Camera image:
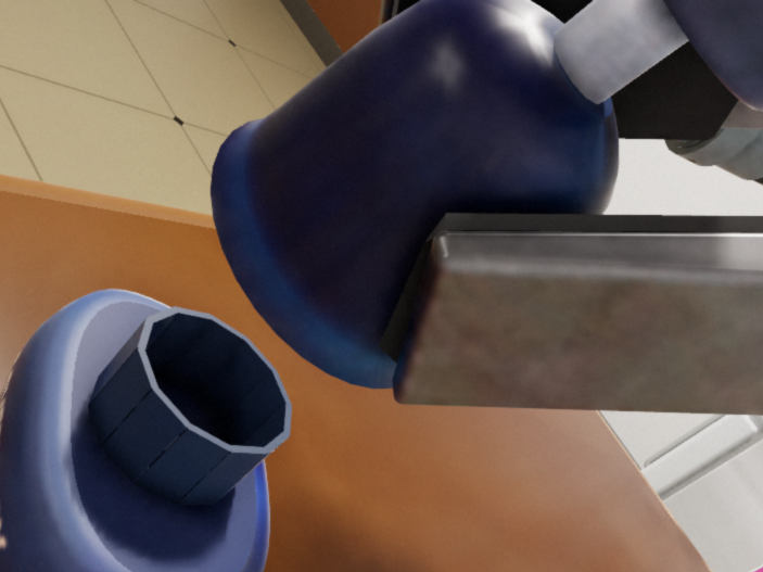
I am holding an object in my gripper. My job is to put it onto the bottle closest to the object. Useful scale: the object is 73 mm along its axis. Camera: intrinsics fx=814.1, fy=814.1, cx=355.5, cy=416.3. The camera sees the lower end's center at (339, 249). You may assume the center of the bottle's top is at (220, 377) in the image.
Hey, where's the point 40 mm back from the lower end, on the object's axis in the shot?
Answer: (583, 64)

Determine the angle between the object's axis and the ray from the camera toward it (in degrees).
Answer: 53.9 degrees

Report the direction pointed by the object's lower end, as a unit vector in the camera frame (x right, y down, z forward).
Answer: [-0.66, 0.36, 0.66]

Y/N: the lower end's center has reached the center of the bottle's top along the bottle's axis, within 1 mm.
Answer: No

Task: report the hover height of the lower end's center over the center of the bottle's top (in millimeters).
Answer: 38 mm

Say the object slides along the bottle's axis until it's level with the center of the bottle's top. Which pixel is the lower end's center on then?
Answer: (189, 409)

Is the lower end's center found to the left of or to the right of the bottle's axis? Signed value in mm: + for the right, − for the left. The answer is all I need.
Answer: 0

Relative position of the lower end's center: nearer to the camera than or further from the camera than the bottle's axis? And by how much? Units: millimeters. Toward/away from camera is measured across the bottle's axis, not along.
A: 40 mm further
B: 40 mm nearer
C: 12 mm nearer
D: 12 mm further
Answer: C

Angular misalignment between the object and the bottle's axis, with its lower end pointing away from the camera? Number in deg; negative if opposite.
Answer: +13.2

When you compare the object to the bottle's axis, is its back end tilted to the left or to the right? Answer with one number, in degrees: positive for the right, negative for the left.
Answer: +7.5

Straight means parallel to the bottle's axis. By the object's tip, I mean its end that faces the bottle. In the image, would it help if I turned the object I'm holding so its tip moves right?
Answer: Yes
